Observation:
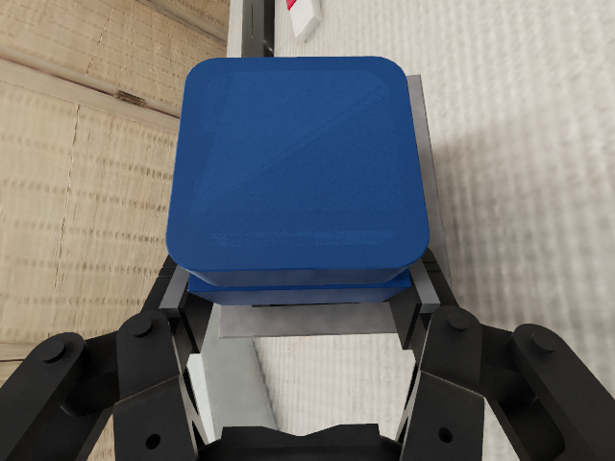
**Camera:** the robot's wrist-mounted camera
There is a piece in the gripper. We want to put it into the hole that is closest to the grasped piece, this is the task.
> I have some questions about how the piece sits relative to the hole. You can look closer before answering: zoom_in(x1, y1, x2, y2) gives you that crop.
zoom_in(210, 20, 550, 360)
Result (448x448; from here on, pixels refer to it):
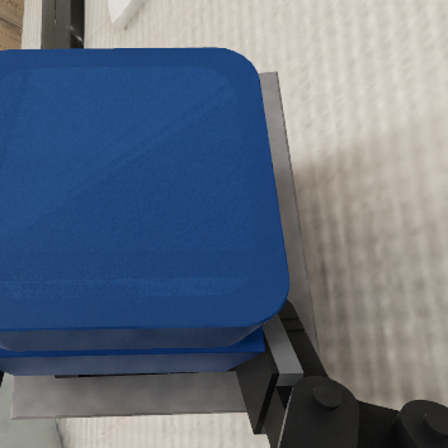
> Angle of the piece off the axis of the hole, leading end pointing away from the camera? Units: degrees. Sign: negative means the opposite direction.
-1.5
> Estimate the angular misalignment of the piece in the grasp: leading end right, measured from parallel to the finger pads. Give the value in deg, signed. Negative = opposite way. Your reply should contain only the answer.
+0.1
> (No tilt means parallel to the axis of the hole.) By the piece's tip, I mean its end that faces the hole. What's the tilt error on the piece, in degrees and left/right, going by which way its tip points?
7.2° left
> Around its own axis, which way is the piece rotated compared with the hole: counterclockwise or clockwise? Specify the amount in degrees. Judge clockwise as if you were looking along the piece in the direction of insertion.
clockwise, 0.6°
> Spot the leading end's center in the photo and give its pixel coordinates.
[119, 273]
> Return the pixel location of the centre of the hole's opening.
[150, 275]
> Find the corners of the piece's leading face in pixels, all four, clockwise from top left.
[24, 187], [209, 184], [227, 371], [13, 376]
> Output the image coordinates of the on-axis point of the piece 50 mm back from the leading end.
[115, 194]
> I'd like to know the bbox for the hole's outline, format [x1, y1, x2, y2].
[54, 179, 261, 378]
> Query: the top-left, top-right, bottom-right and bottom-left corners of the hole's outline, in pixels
[56, 194], [239, 179], [261, 370], [54, 378]
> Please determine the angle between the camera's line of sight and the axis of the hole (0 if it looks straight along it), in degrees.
15.5°
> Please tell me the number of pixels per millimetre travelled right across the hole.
3.1
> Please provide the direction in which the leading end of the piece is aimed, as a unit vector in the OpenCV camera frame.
[0.00, 0.32, 0.95]
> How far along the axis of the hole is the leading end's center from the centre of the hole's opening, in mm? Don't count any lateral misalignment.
5.6 mm
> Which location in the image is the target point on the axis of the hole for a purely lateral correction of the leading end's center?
[149, 270]
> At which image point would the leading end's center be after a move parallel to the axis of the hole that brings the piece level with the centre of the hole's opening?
[121, 277]
